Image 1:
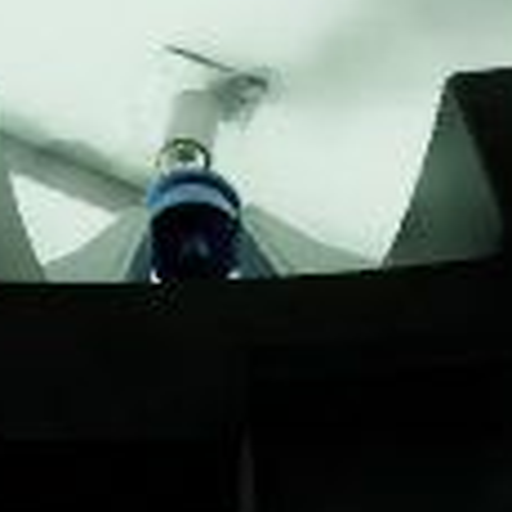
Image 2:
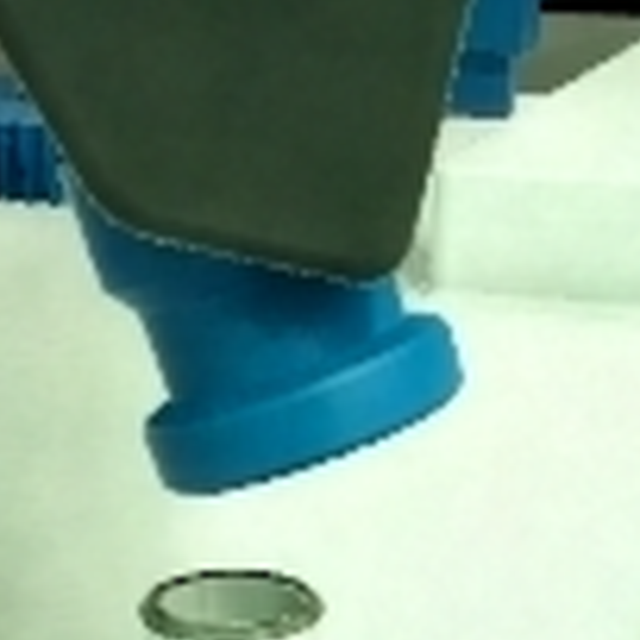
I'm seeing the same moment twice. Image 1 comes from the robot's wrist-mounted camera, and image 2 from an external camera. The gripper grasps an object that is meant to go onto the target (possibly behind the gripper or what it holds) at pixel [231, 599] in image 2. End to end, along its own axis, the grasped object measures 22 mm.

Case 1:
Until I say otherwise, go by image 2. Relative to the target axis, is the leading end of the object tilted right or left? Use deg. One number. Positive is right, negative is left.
19
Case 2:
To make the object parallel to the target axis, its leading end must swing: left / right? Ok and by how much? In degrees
left, 19 deg
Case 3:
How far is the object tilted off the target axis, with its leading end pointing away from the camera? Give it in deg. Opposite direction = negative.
-7
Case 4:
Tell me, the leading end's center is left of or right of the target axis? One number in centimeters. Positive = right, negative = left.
0.4
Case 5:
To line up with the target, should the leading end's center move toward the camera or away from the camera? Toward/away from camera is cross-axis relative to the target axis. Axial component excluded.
toward
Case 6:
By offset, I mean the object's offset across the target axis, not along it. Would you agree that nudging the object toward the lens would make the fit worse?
No
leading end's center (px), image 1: (192, 211)
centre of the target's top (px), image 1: (183, 163)
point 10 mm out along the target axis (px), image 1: (175, 203)
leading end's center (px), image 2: (316, 440)
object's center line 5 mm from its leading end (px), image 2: (278, 331)
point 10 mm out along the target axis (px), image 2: (226, 379)
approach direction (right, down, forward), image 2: [0.00, 0.88, 0.47]
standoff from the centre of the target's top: 0.7 cm
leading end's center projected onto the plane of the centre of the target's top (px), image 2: (316, 580)
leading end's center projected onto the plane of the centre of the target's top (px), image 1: (197, 185)
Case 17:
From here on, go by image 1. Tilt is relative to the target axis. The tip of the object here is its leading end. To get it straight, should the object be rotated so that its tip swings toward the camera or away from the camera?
Toward the camera
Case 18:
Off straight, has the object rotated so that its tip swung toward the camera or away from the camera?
Away from the camera
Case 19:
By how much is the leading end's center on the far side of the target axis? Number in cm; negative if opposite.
0.4
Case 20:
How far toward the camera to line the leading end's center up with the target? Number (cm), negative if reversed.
0.4
